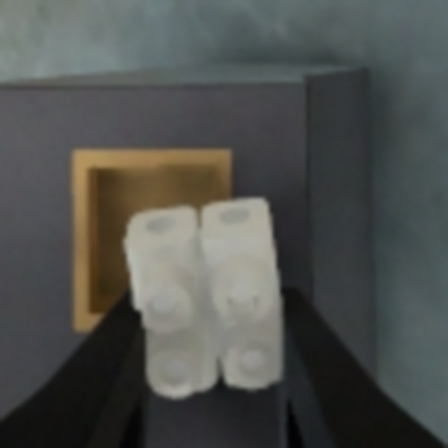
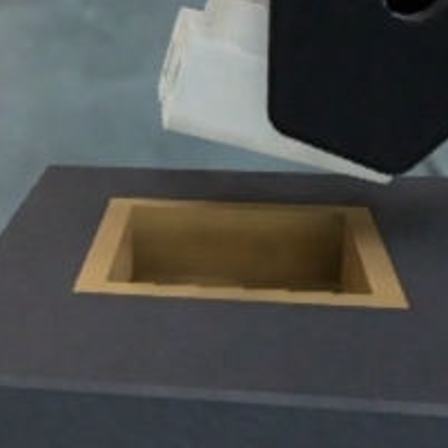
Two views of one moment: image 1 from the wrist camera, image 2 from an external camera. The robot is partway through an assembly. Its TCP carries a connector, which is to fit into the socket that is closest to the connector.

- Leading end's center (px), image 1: (210, 273)
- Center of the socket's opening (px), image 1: (152, 239)
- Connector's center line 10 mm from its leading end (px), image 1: (208, 314)
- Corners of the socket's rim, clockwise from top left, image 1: (87, 166), (215, 165), (218, 314), (88, 314)
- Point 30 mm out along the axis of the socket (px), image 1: (125, 307)
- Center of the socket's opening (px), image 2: (236, 244)
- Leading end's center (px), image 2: (262, 133)
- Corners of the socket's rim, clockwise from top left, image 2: (131, 205), (345, 213), (373, 295), (105, 281)
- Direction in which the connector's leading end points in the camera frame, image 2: [-0.24, 0.92, 0.30]
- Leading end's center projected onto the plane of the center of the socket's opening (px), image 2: (259, 212)
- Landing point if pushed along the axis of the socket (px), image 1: (211, 254)
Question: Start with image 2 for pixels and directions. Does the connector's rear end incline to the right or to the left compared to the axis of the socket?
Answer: Right
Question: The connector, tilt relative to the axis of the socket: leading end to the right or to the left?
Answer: Left
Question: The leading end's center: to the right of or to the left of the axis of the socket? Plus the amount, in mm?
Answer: Right, 2 mm
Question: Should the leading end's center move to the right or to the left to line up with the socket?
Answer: Left
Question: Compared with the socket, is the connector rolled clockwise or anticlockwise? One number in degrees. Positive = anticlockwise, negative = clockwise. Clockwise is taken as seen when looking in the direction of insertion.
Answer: 7
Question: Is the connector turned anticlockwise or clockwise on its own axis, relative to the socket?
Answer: Anticlockwise
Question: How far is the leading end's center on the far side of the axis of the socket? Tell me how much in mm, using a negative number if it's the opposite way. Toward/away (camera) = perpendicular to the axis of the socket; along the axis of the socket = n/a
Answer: 10
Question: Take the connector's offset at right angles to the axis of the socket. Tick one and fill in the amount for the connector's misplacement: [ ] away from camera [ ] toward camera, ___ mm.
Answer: Away from camera, 10 mm
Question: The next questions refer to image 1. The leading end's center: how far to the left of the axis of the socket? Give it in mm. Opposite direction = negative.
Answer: -10
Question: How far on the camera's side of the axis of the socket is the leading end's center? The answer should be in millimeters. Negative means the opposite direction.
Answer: 0
